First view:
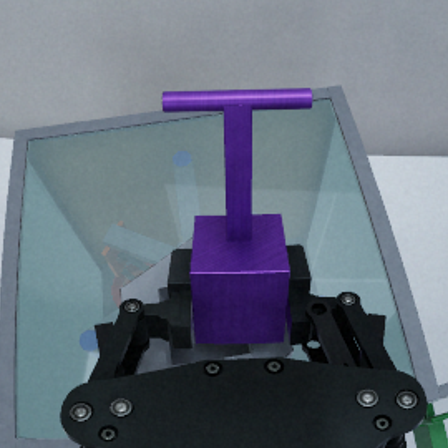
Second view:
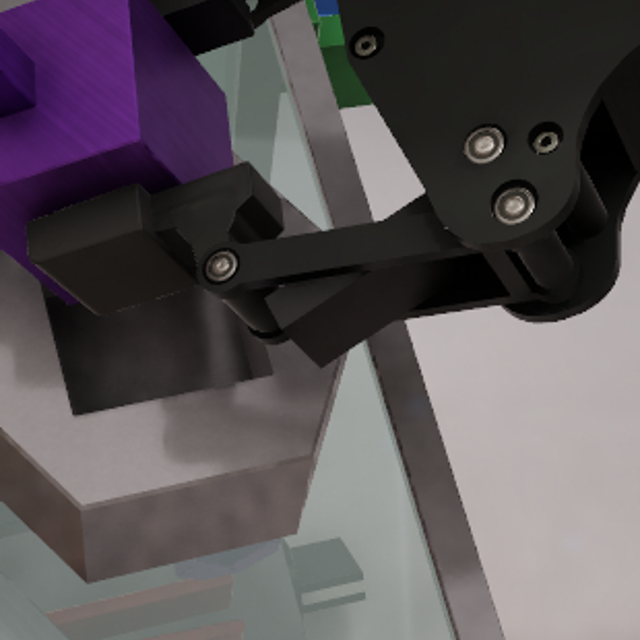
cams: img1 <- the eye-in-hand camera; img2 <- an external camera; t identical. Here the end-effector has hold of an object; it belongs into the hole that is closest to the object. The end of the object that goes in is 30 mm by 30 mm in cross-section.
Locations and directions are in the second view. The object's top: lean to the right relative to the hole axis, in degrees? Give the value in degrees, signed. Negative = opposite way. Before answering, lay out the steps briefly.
Leading end at [148, 198]
30 mm back along its center line: [50, 98]
If it were straight, that would be at [149, 85]
The difference has a component of 99.5 px to the left
At about 7.2 px/mm, that's 99.5 / 7.2 = 13.8 mm
Its top leans asin(13.8 / 30) = 27° that way, so its leading end points to the right
Answer: -27
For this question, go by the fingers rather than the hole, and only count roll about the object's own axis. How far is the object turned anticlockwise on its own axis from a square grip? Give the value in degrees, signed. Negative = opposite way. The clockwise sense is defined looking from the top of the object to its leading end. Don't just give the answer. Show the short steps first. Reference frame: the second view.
Across its leading end, its midline runs from [63, 225] to [235, 171]
Square in the fingers, that would run from [63, 227] to [235, 169]
So it's rolled about 1° clockwise
Answer: -1
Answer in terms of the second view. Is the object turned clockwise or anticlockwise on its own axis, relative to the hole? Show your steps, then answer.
Across its leading end, its midline runs from [63, 225] to [235, 171]
Matched to the hole, that would run from [65, 237] to [232, 159]
So it's rolled about 9° clockwise
Answer: clockwise
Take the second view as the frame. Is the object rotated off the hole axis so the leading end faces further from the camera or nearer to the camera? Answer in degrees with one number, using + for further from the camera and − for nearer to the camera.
1
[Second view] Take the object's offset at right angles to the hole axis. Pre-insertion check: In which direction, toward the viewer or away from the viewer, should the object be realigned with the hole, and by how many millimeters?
Toward the viewer, 13.6 mm
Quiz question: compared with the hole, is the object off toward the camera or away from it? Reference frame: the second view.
Away from it
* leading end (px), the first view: [239, 313]
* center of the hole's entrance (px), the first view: [203, 320]
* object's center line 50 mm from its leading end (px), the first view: [238, 200]
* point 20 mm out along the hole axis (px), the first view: [199, 305]
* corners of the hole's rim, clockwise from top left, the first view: [157, 288], [237, 276], [252, 352], [166, 365]
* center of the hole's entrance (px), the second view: [151, 308]
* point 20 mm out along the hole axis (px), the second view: [152, 244]
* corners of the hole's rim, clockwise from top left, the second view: [30, 243], [224, 209], [274, 375], [72, 416]
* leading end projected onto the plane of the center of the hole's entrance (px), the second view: [148, 236]
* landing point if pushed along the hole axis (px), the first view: [239, 321]
